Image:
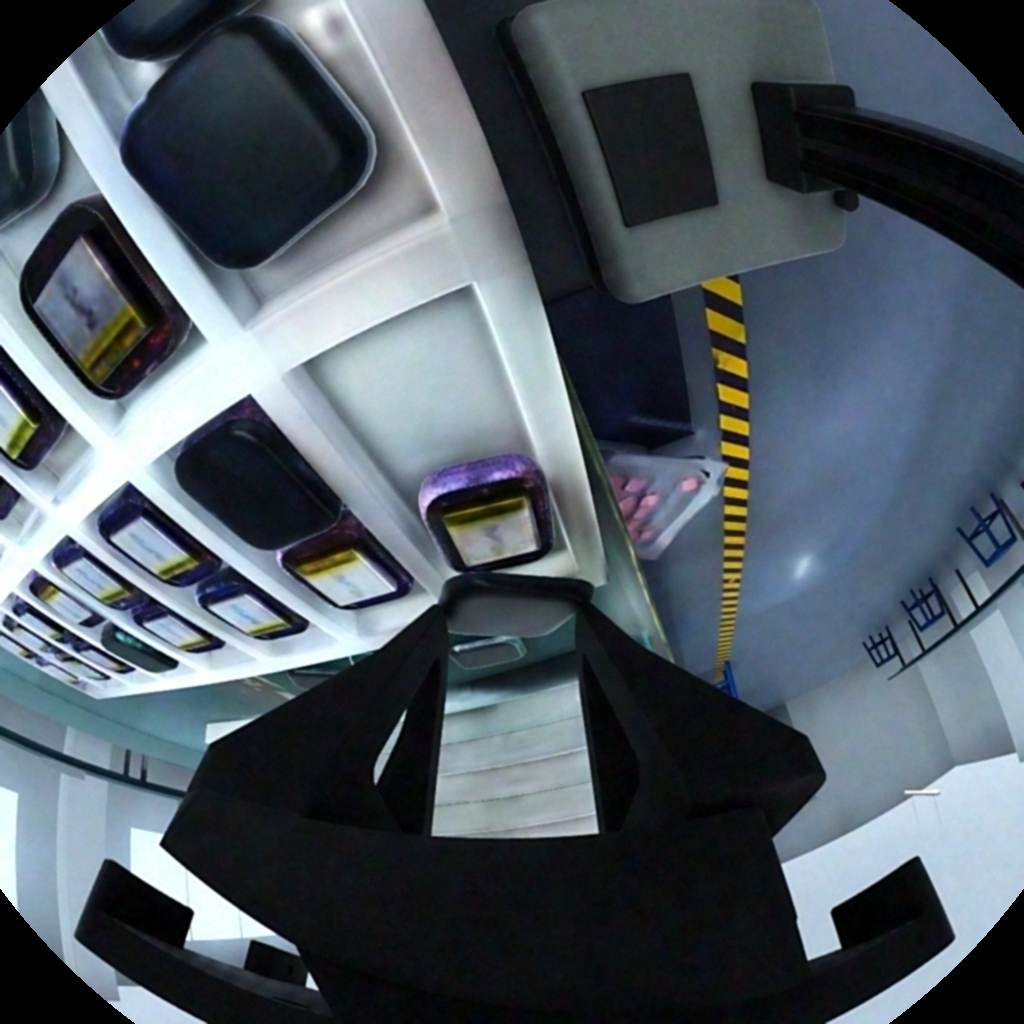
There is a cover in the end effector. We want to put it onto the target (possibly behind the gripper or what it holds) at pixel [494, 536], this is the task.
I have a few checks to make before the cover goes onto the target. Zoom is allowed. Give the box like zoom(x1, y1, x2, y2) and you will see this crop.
zoom(350, 450, 610, 710)
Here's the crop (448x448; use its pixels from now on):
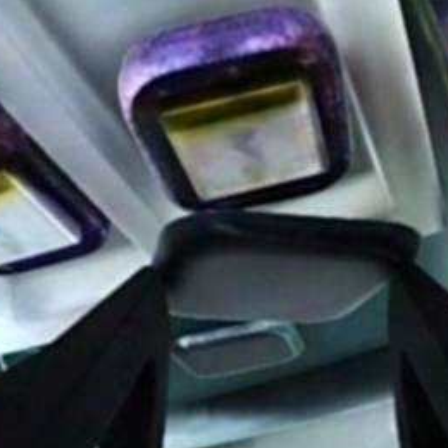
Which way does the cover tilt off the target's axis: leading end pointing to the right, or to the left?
right
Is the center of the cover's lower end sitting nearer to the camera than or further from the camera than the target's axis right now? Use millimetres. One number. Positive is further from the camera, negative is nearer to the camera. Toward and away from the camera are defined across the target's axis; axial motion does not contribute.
-3.3
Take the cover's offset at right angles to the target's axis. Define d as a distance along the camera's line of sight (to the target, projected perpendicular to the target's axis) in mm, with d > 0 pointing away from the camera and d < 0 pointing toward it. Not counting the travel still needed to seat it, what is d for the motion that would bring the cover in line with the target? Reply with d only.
3.3
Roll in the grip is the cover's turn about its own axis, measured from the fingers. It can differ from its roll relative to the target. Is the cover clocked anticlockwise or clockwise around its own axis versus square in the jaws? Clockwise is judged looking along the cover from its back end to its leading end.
clockwise
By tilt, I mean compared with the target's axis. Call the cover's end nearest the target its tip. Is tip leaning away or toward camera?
toward
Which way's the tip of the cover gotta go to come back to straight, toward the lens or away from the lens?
Away
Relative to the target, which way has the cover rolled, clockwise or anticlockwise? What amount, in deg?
clockwise, 24 deg
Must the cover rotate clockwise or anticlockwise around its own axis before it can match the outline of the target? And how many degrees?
anticlockwise, 24 deg
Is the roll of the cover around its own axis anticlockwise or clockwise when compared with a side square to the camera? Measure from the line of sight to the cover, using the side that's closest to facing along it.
clockwise
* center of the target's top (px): (249, 148)
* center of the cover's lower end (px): (272, 268)
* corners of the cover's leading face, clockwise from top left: (168, 203), (446, 223), (341, 309), (139, 298)
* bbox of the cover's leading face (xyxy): [139, 203, 446, 309]
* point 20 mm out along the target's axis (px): (265, 242)
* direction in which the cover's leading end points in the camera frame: [-0.02, -0.86, 0.50]
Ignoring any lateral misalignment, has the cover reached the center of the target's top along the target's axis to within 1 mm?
no
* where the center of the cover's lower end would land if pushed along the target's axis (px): (250, 136)
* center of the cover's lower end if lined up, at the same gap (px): (271, 277)
